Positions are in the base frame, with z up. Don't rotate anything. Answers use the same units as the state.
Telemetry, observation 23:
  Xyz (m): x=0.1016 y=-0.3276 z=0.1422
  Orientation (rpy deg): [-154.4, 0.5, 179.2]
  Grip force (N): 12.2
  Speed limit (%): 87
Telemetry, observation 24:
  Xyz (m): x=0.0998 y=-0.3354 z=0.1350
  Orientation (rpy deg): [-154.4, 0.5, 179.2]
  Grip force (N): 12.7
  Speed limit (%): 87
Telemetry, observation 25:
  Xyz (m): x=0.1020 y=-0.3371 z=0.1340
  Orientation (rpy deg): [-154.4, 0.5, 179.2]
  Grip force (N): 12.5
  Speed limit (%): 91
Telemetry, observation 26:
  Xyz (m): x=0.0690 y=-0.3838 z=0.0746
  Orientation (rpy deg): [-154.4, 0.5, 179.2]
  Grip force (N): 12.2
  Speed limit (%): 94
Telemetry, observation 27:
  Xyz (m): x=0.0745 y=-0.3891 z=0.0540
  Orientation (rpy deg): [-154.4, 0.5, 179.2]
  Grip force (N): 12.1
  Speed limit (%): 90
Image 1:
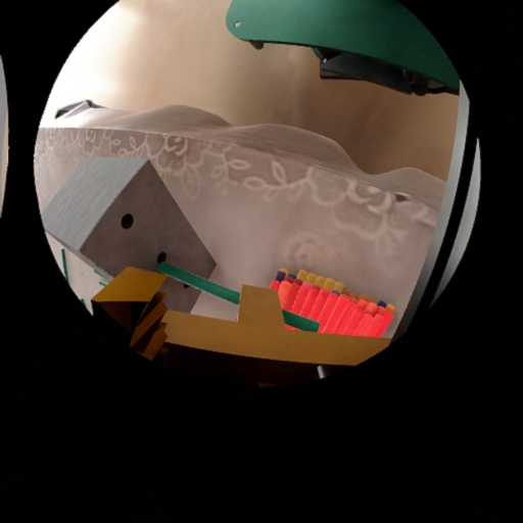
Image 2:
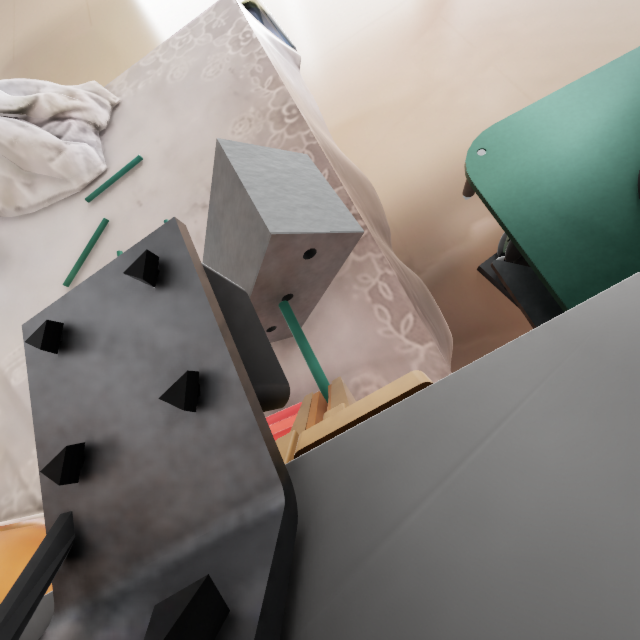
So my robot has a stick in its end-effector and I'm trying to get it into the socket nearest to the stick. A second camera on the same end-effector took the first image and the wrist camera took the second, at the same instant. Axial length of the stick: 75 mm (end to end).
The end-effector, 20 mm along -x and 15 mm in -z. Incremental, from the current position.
x=-0.0200 y=0.0000 z=-0.0150
